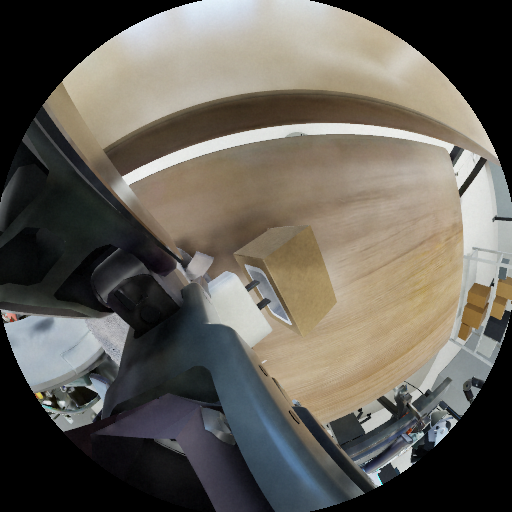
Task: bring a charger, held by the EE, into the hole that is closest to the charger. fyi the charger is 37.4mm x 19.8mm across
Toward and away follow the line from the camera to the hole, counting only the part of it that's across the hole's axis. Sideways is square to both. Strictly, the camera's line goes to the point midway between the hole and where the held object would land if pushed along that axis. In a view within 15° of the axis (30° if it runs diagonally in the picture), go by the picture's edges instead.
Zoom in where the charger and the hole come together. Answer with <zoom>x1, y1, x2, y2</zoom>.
<zoom>200, 210, 340, 350</zoom>
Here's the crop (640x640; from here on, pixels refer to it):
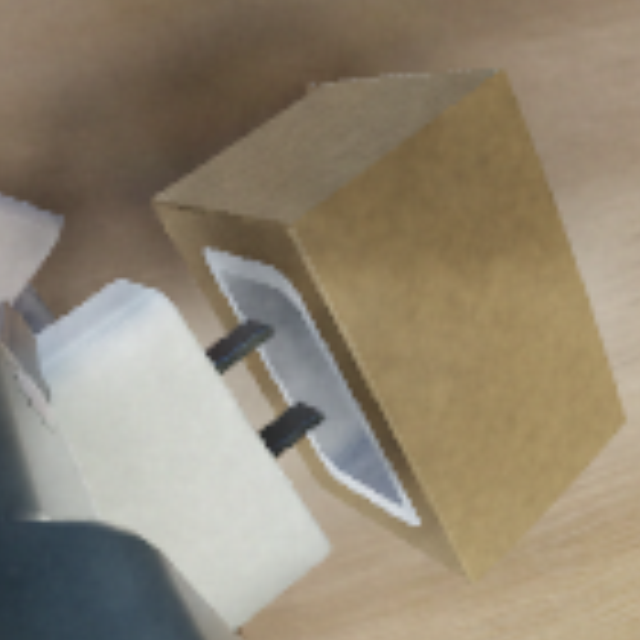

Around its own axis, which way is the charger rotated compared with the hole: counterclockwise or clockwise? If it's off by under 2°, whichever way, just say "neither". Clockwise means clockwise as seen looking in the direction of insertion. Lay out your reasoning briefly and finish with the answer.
Across its leading end, its midline runs from x=258, y=320 to x=315, y=413
Matched to the hole, that would run from x=261, y=321 to x=312, y=411
So it's rolled about 5° counterclockwise
Answer: Counterclockwise

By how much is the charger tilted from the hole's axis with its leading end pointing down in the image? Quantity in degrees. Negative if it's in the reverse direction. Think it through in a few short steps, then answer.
Leading end at x=287, y=368
20 mm back along its center line: x=151, y=472
If it were straight, that would be at x=152, y=473
The difference has a component of 1.5 px up in the image
At about 8.9 px/mm, that's 1.5 / 8.9 = 0.2 mm
Its rear end leans asin(0.2 / 20) = 1° that way, so its leading end points down in the image
Answer: 1

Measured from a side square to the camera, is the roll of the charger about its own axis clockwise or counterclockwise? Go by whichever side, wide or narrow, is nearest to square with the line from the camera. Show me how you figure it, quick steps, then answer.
Across its leading end, its midline runs from x=258, y=320 to x=315, y=413
Square to the camera, that would run from x=251, y=321 to x=324, y=414
So it's rolled about 25° clockwise
Answer: Clockwise

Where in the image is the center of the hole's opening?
x=312, y=392

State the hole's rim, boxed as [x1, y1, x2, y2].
[214, 267, 410, 512]

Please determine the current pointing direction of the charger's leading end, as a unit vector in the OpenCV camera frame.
[0.77, -0.54, 0.34]

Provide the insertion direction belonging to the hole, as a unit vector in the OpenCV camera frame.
[0.76, -0.54, 0.36]

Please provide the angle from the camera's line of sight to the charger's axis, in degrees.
75°

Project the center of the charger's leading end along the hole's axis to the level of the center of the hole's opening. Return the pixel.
x=319, y=343
